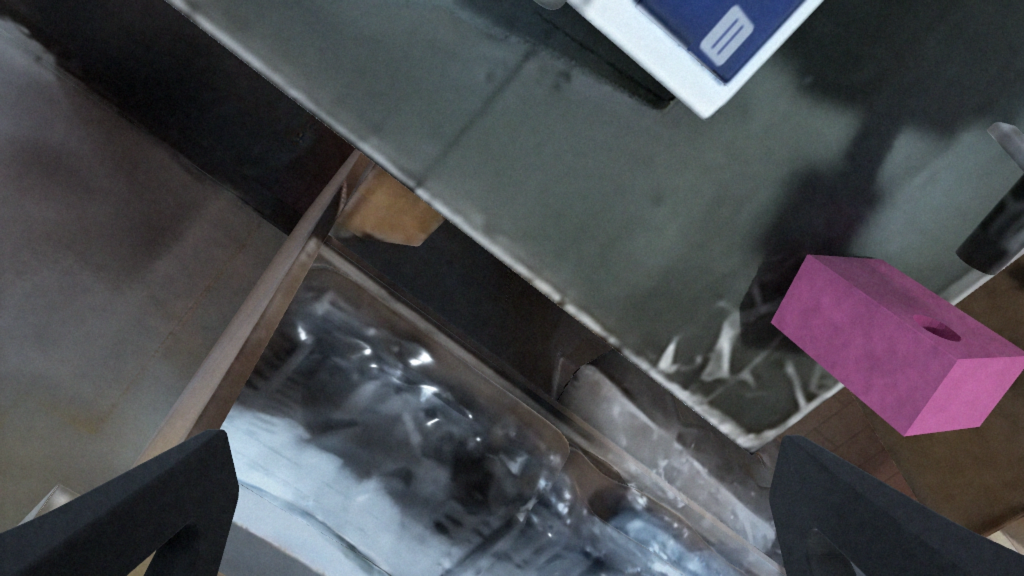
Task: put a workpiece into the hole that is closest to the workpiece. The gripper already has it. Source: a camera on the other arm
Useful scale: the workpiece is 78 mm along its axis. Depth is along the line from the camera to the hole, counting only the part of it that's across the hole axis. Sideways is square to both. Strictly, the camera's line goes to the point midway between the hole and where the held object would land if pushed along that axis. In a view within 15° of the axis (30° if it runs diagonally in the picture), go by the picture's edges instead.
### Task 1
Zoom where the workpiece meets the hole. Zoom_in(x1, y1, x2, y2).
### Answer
zoom_in(784, 160, 1024, 400)
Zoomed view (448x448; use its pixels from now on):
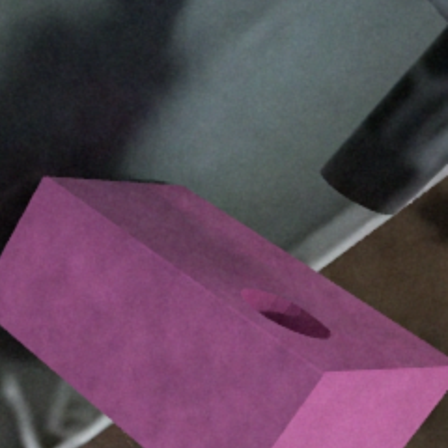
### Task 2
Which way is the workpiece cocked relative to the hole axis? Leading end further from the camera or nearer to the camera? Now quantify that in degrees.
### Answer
Further, 6°
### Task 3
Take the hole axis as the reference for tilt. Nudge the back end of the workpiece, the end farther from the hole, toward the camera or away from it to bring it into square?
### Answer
Away from it
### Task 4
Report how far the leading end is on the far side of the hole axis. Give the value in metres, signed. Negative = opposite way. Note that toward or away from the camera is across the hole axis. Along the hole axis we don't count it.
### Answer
-0.0014
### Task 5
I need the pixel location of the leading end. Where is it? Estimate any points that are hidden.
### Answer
[357, 191]
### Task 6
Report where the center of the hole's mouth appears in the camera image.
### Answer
[285, 313]
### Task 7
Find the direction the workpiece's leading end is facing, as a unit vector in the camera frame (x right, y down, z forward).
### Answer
[-0.31, 0.74, 0.60]
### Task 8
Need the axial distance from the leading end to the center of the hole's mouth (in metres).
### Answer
0.0298 m
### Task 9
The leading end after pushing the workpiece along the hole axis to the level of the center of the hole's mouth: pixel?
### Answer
[277, 311]
